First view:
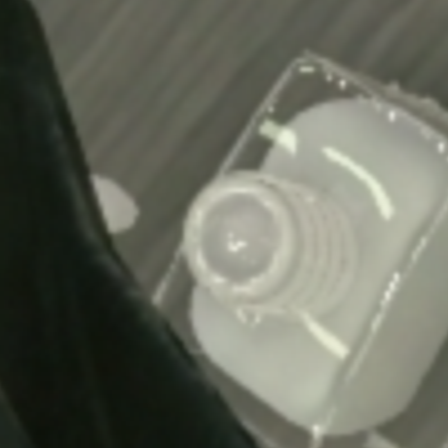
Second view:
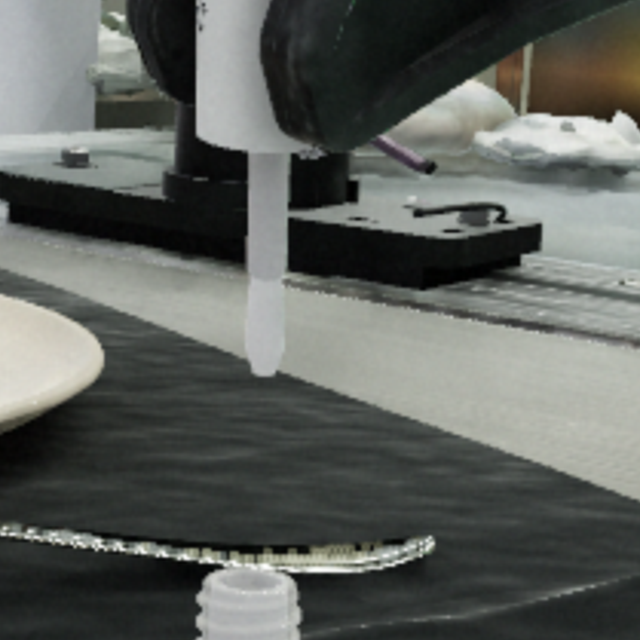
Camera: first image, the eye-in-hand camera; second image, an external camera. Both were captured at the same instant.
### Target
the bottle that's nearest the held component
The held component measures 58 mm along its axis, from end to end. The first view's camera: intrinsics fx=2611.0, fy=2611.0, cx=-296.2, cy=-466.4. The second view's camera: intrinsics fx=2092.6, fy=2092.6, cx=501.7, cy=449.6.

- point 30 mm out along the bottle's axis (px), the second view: [263, 321]
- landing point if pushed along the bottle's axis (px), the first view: [257, 246]
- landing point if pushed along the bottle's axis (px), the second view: [254, 574]

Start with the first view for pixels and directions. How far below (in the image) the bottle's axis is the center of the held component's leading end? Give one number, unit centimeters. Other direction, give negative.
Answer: +0.03

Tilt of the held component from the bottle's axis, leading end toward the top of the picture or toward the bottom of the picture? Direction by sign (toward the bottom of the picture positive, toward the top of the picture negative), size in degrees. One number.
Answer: +1
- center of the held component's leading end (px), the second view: [264, 372]
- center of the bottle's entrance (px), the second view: [250, 579]
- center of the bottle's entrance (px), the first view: [235, 237]

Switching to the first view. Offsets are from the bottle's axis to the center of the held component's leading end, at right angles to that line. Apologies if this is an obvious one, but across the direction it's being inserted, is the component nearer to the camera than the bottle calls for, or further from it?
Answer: nearer

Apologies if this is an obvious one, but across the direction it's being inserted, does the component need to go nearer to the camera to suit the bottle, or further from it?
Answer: further
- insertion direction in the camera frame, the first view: [0.59, 0.31, 0.74]

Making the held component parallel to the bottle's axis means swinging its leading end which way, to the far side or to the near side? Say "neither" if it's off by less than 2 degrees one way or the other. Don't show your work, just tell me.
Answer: far side
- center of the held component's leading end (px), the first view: [126, 213]
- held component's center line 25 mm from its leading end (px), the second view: [269, 154]
